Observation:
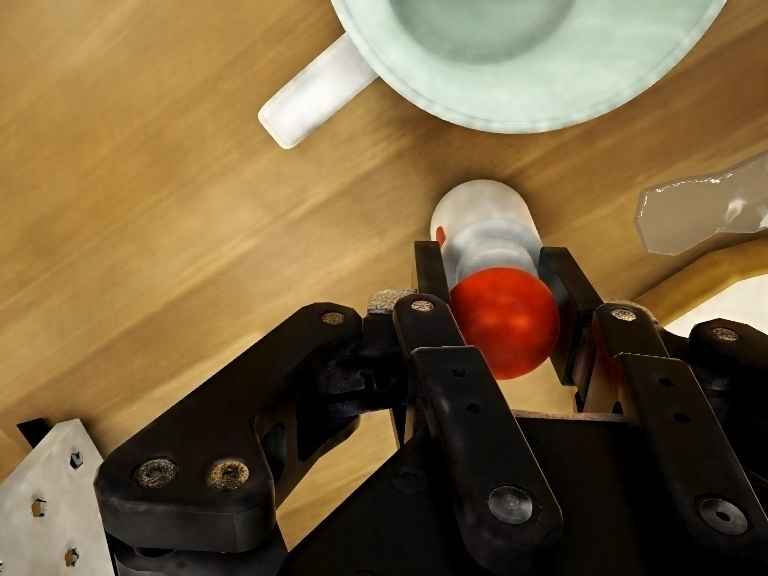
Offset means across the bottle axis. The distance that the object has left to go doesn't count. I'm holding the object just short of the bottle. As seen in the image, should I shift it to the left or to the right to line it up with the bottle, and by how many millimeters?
To the right, 2.6 mm
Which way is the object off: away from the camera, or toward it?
away
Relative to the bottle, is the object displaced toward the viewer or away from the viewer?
Away from the viewer
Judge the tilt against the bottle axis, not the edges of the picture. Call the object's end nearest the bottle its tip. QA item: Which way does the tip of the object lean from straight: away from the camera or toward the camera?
The tip leans 3.2° toward the camera.
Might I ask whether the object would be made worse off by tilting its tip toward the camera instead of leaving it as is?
Yes
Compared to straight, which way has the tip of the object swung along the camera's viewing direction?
Toward the camera
